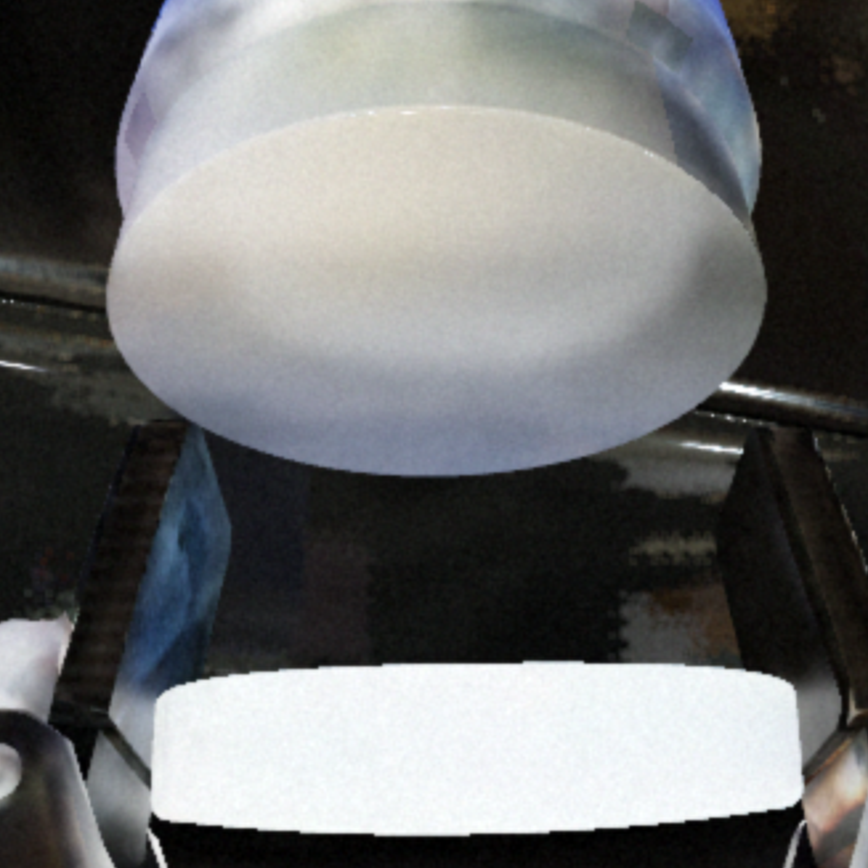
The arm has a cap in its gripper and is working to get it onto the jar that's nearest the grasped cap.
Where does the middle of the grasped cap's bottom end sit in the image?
(475, 725)

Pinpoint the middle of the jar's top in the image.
(436, 359)

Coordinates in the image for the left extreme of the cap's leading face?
(174, 714)

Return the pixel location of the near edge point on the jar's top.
(426, 108)

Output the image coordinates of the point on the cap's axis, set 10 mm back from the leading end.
(477, 817)

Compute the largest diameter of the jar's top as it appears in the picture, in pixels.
666

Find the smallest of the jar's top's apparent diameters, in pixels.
366

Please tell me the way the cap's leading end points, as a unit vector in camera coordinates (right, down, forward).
[-0.03, -0.85, 0.52]

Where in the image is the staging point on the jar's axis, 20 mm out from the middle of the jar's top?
(439, 582)

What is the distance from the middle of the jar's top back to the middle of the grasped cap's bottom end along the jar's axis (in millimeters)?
29.5

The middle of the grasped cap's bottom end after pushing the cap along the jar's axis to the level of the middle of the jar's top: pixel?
(467, 468)

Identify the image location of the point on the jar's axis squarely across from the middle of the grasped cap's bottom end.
(441, 703)

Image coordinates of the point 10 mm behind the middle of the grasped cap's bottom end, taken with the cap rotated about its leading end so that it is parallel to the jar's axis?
(479, 817)

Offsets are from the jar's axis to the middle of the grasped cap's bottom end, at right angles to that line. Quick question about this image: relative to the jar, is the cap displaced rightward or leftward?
It's displaced rightward.

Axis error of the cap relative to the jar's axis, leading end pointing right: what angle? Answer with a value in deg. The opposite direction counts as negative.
+1

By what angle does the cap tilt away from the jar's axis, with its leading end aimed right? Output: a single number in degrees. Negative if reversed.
+1

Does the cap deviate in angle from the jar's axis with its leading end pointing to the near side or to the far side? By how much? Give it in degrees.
4 degrees to the far side

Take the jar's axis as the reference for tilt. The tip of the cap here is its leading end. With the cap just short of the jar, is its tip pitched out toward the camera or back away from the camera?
Back away from the camera

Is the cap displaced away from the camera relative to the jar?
Yes

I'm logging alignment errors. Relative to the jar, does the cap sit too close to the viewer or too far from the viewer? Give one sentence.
It sits too far from the viewer.

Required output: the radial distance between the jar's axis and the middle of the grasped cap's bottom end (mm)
25.6
